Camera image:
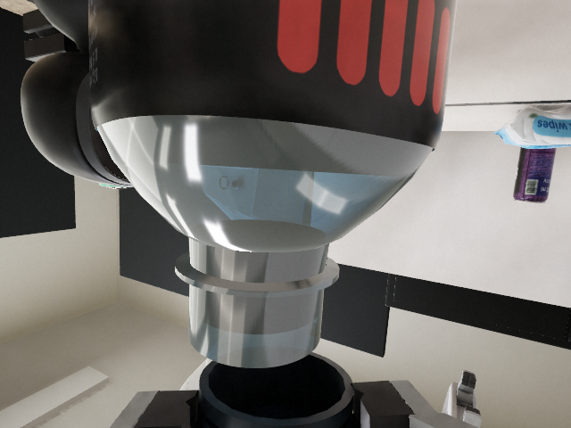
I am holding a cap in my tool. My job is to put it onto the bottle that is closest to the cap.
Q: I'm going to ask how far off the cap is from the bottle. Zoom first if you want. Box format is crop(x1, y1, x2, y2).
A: crop(120, 128, 420, 428)
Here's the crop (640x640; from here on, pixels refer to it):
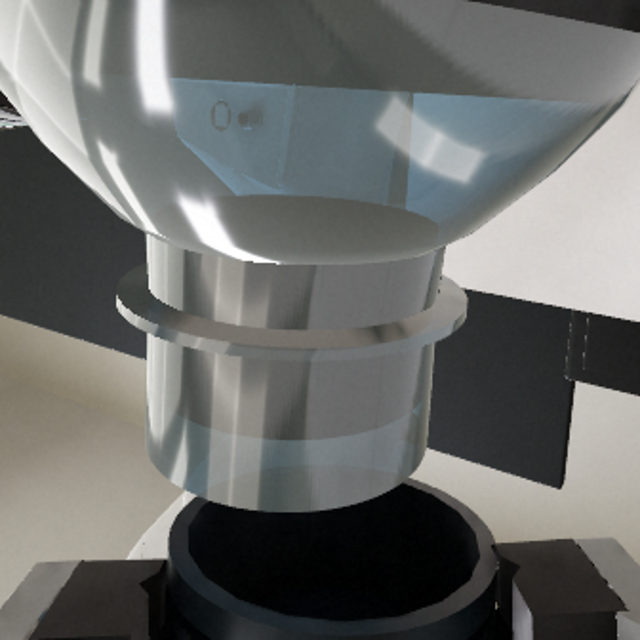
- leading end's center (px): [334, 529]
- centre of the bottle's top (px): [288, 427]
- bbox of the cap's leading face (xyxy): [169, 462, 497, 635]
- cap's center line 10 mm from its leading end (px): [329, 611]
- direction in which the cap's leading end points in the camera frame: [0.06, -1.00, 0.00]
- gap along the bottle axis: 13 mm
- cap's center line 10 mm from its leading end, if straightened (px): [329, 603]
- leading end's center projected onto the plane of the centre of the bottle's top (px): [340, 429]

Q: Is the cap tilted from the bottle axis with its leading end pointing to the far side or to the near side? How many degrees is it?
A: far side, 8.0 degrees

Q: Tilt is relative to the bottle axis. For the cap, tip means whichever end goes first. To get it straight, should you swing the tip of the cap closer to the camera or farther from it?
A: closer
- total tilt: 8.0 degrees
